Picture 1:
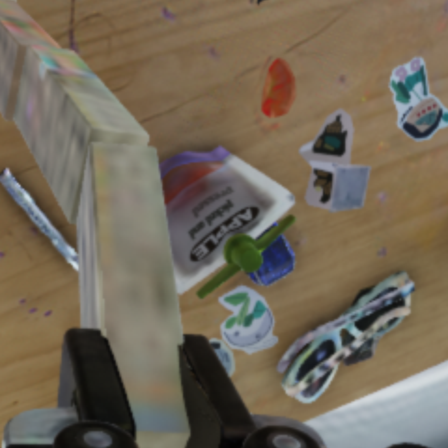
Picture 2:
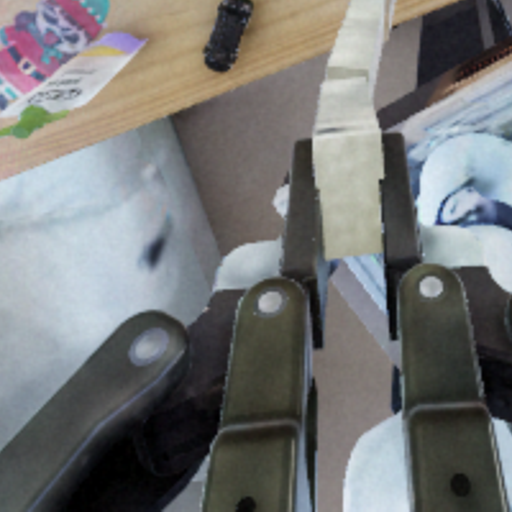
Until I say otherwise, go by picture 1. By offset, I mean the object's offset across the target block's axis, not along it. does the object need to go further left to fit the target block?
no

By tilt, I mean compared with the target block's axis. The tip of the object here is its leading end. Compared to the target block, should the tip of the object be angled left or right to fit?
Left.

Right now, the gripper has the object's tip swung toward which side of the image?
Right

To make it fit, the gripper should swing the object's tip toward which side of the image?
Left

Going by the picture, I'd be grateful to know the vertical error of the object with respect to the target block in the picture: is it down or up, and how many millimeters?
Up, 1.8 mm

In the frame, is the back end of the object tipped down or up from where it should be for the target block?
down

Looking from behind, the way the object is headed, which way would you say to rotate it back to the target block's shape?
Clockwise.
